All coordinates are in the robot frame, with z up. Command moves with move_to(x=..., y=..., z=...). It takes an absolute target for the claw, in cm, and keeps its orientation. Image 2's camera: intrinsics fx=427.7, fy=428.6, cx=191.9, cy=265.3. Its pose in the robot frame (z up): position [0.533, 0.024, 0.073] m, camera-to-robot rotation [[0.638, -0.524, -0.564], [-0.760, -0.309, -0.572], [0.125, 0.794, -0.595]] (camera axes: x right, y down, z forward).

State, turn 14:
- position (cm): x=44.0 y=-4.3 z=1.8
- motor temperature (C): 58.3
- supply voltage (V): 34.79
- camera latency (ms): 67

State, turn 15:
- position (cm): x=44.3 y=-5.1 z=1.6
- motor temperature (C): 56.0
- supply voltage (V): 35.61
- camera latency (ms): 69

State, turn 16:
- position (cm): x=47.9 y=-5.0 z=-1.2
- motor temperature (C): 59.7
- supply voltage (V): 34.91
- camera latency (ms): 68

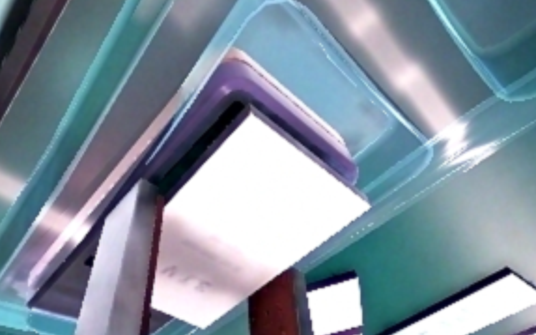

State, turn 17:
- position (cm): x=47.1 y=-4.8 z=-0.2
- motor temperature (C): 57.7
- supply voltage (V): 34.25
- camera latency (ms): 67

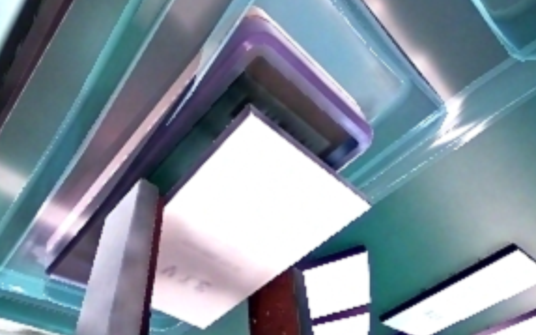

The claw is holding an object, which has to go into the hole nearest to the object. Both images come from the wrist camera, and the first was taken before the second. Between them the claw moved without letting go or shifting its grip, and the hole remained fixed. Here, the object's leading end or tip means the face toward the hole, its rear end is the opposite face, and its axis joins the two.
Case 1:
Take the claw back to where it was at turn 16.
move_to(x=47.9, y=-5.0, z=-1.2)

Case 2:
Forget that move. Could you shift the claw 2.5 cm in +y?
move_to(x=47.1, y=-2.3, z=-0.2)
